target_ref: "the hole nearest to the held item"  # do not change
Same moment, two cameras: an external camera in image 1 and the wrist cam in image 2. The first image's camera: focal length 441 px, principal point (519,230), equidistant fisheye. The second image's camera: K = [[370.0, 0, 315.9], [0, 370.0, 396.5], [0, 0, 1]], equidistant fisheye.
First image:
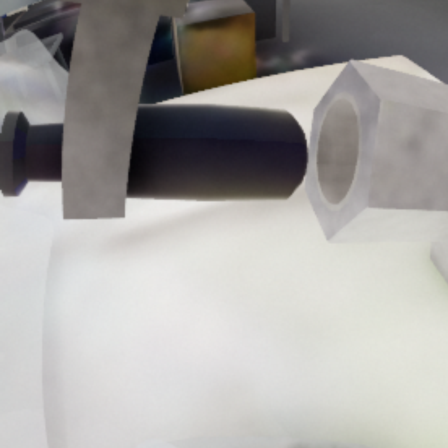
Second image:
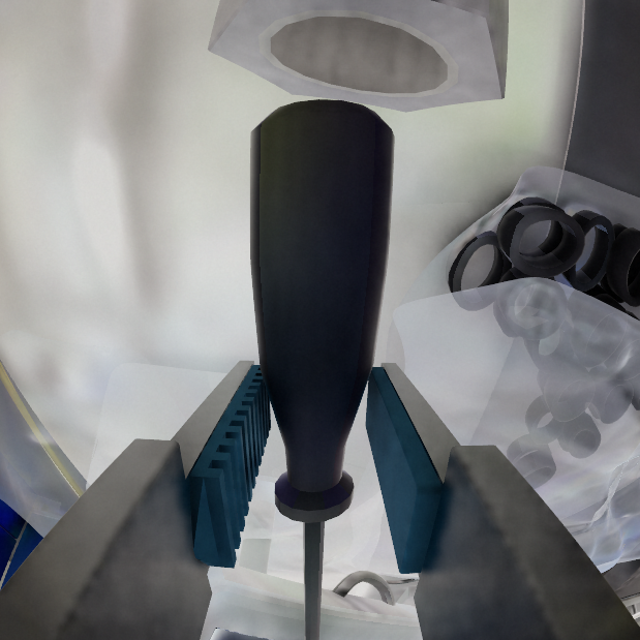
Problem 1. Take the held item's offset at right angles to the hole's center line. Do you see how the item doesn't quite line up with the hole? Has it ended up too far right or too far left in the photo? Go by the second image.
It's ended up too far left.
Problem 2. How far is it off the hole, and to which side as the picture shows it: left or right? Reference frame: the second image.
4.9 mm to the left
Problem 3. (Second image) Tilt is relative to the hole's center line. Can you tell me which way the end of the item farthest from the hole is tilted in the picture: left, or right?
Right
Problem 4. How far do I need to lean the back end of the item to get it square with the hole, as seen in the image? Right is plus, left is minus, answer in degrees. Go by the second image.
-7°
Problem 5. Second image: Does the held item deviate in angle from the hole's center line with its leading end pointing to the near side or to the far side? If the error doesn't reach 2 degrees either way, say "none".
none
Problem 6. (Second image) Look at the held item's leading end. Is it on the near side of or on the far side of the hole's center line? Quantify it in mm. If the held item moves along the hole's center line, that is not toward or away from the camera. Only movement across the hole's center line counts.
Far side, 6.1 mm
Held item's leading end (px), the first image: (294,156)
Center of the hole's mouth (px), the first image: (335,150)
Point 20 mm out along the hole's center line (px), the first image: (275,144)
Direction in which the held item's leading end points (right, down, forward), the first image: [0.58, -0.06, 0.81]
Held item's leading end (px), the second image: (325,114)
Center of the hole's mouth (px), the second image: (360,60)
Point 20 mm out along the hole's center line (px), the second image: (346,151)
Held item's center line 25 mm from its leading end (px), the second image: (323,232)
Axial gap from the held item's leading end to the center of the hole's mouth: 11.1 mm
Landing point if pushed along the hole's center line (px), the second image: (333,69)
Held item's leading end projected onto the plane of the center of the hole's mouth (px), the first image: (325,158)
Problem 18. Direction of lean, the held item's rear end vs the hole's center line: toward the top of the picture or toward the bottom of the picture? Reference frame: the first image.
Down
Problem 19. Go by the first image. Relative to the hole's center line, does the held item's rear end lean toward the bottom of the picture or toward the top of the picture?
Down
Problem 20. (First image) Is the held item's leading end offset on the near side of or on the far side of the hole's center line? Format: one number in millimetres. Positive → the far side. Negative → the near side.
7.2
